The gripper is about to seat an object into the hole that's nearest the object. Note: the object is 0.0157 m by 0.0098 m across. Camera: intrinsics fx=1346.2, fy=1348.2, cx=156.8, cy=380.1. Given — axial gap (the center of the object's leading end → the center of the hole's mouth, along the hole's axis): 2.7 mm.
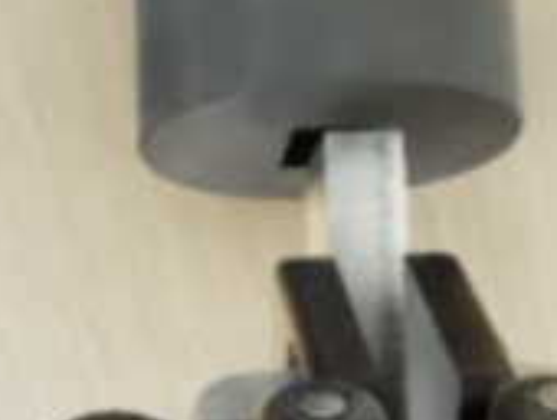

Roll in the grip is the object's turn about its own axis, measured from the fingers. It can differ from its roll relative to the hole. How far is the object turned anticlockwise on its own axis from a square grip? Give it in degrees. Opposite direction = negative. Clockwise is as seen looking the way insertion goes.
-2

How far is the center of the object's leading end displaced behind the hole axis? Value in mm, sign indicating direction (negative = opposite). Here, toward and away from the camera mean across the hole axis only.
-7.9

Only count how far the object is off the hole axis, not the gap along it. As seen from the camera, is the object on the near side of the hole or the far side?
near

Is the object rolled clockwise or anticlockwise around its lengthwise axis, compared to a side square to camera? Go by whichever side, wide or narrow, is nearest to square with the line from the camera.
Clockwise

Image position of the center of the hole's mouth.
x=328, y=148

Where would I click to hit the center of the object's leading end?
x=351, y=147

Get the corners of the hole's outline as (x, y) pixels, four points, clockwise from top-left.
x=294, y=128, x=383, y=126, x=359, y=166, x=278, y=168

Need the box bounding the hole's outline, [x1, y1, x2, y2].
[278, 126, 383, 168]

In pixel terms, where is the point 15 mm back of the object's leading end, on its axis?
x=356, y=260

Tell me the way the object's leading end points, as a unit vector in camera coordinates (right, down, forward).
[-0.02, -0.99, 0.15]

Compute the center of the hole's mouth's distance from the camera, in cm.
18.8 cm

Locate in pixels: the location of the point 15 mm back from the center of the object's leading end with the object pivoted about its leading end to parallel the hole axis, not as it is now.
x=357, y=260

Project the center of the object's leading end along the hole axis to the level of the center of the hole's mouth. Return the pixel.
x=350, y=127

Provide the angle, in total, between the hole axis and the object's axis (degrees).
0°
